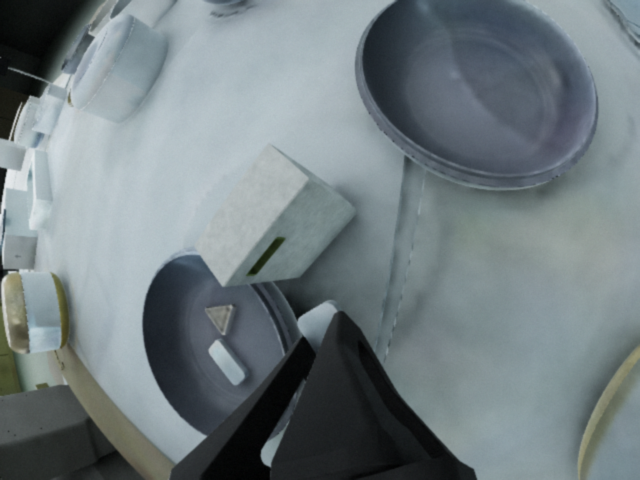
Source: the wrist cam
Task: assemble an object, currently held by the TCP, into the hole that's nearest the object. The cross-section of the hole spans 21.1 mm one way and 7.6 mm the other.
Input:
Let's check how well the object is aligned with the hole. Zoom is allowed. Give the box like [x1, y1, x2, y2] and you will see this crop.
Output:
[220, 210, 350, 340]
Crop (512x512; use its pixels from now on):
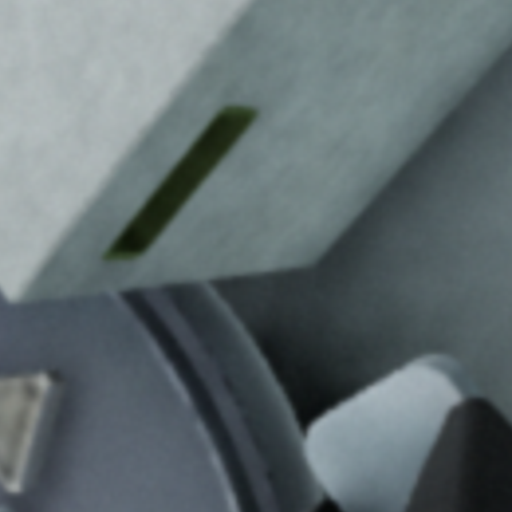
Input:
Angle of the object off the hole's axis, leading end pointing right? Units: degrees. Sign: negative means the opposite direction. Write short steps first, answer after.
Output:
Leading end at (368, 388)
10 mm back along its center line: (418, 467)
If it were straight, that would be at (432, 457)
The difference has a component of 17.2 px left
At about 9.4 px/mm, that's 17.2 / 9.4 = 1.8 mm
Its tail end leans asin(1.8 / 10) = 10° that way, so its leading end points right
So: 10
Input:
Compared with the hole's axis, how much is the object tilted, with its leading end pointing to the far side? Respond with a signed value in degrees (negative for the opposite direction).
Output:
-11
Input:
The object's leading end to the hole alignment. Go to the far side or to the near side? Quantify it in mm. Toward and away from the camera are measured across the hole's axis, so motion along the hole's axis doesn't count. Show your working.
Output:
Leading end at (368, 388), hole at (179, 186)
Gap along the axis ≈ 29.9 mm
Pushed straight in, it lands at (194, 194)
Its miss has a component of 15.9 px to the far side
Scale that way ≈ 3.41 px/mm
Offset = 15.9 / 3.41 = 4.7 mm
So: near side, 4.7 mm
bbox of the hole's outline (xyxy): [106, 113, 254, 254]
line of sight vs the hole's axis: 67 deg
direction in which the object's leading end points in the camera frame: [-0.53, -0.83, 0.16]
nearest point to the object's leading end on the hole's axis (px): (359, 388)
